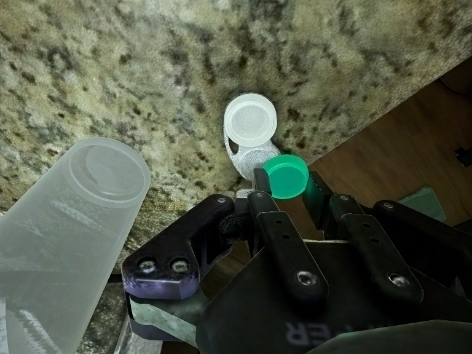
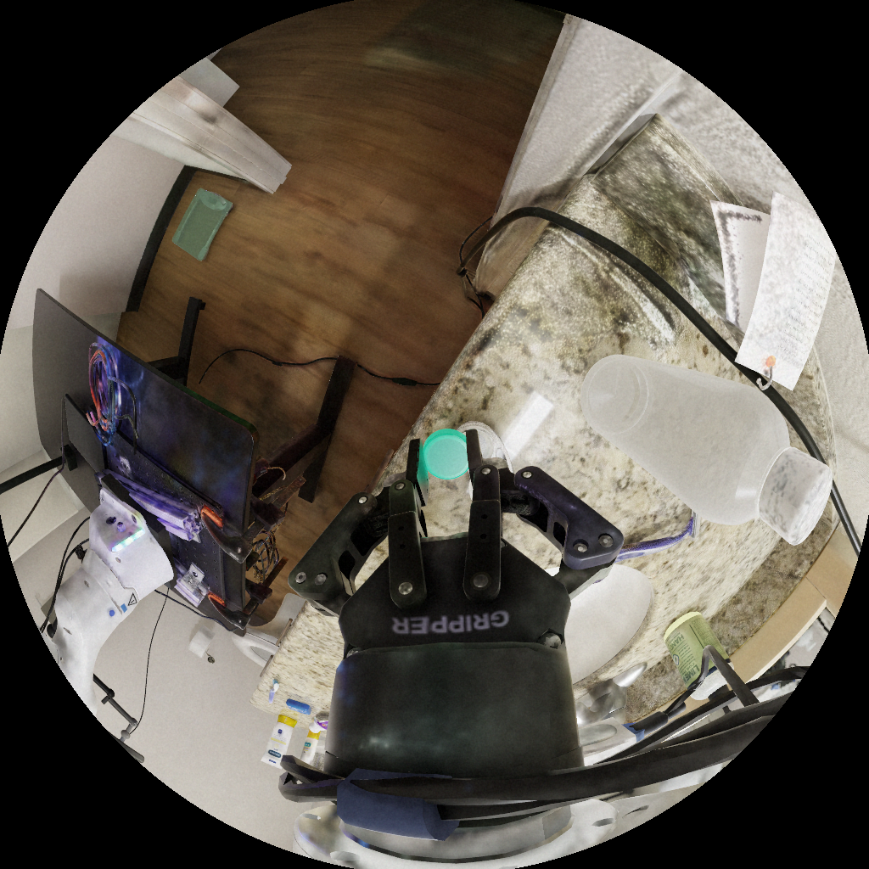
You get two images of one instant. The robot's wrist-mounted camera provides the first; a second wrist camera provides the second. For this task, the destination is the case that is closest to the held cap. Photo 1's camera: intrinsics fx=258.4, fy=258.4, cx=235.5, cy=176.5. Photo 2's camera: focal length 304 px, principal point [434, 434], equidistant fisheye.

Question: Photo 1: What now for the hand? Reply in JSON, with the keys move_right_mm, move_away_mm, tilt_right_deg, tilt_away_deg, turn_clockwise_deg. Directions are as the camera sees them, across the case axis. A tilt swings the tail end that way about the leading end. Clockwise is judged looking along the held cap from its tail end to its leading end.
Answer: {"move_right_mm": -15.4, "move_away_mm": -6.5, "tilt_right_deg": 0, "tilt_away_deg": 0, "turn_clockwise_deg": 0}
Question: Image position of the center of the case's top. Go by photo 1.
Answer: [258, 166]
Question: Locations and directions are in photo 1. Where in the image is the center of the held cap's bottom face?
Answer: [283, 174]
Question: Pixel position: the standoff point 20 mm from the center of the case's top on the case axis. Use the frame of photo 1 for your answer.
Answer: [260, 185]
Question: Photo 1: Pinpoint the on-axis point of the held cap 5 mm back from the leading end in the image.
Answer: [284, 178]
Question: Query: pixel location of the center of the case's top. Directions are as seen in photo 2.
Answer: [474, 448]
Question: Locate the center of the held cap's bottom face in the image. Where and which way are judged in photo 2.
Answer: [447, 452]
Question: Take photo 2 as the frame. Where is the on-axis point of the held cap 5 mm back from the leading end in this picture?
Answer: [447, 455]
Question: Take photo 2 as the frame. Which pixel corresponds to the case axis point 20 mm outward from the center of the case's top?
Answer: [476, 461]
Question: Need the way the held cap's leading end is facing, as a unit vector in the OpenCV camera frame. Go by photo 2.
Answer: [0.06, -0.33, 0.94]
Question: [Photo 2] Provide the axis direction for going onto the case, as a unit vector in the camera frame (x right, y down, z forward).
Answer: [0.06, -0.32, 0.94]
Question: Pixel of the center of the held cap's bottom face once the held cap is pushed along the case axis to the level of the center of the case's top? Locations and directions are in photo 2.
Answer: [447, 449]
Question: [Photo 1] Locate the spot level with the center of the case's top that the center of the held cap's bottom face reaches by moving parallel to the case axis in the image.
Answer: [282, 169]
